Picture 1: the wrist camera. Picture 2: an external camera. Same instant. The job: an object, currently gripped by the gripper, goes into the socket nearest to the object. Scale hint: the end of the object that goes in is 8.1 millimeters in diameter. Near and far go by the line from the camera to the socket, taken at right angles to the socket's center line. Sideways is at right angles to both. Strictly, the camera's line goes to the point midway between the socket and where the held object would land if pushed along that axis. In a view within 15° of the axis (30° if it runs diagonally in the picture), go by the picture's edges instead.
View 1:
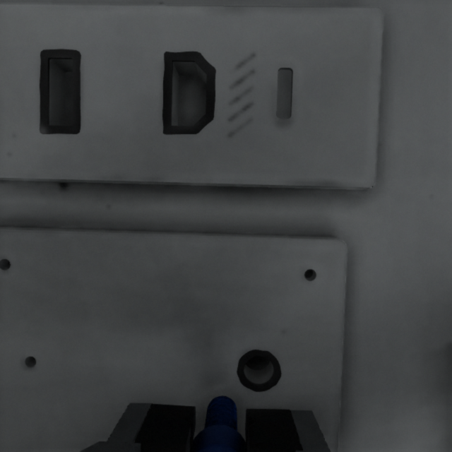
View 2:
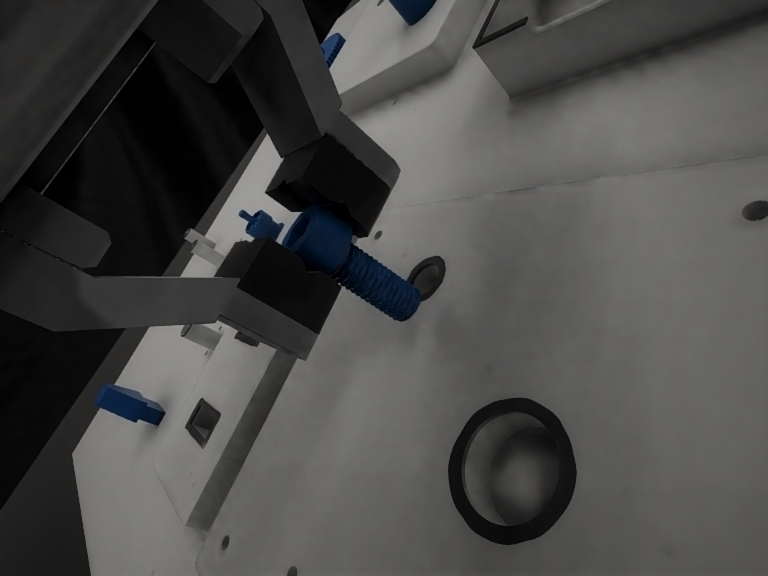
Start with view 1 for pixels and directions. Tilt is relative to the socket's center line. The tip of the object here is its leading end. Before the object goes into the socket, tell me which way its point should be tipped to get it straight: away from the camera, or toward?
Toward
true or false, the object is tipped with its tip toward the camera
false
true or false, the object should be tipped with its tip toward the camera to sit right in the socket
true
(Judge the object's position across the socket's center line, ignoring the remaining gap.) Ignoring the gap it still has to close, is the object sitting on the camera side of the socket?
No
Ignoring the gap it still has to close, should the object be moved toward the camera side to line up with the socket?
Yes
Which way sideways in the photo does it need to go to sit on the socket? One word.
right
